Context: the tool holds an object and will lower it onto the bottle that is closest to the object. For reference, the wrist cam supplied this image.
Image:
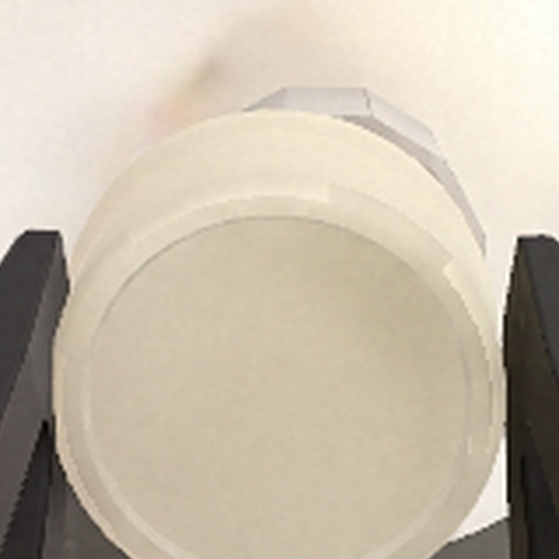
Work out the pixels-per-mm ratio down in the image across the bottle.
10.0
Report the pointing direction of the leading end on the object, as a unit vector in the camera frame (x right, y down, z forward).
[-0.03, -0.19, 0.98]
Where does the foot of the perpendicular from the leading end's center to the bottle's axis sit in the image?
(324, 287)
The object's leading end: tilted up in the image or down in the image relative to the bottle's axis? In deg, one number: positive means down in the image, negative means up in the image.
-1.1
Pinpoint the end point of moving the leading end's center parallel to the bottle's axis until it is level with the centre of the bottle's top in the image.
(281, 299)
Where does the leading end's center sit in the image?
(280, 314)
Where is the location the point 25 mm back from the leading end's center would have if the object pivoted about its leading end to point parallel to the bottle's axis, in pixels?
(275, 399)
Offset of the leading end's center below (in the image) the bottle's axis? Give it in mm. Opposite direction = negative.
2.6
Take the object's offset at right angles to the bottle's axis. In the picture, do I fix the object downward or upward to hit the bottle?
Fix it upward in the picture.
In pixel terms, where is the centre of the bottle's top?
(324, 273)
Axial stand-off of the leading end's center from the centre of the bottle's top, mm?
Unclear from nearly end-on: probably 0 to 12 mm. A side view would help.
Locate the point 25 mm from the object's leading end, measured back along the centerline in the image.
(276, 405)
